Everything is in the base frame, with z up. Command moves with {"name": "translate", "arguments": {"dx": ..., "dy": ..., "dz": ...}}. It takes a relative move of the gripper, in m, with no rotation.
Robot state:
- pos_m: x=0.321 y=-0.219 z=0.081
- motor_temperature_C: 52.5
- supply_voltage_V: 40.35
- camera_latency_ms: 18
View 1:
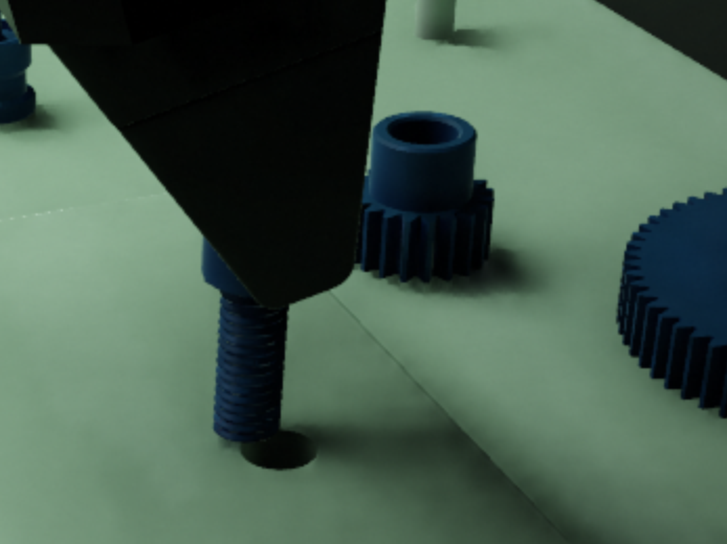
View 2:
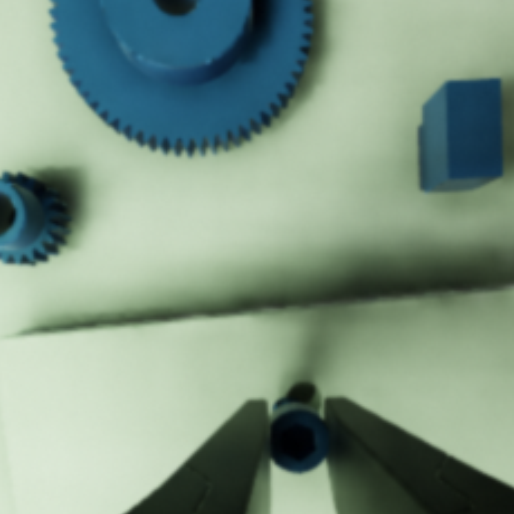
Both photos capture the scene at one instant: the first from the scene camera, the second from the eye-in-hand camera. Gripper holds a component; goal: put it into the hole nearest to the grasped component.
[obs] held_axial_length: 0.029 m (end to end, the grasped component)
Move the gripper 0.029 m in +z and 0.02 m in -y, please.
{"name": "translate", "arguments": {"dx": 0.000, "dy": -0.020, "dz": 0.029}}
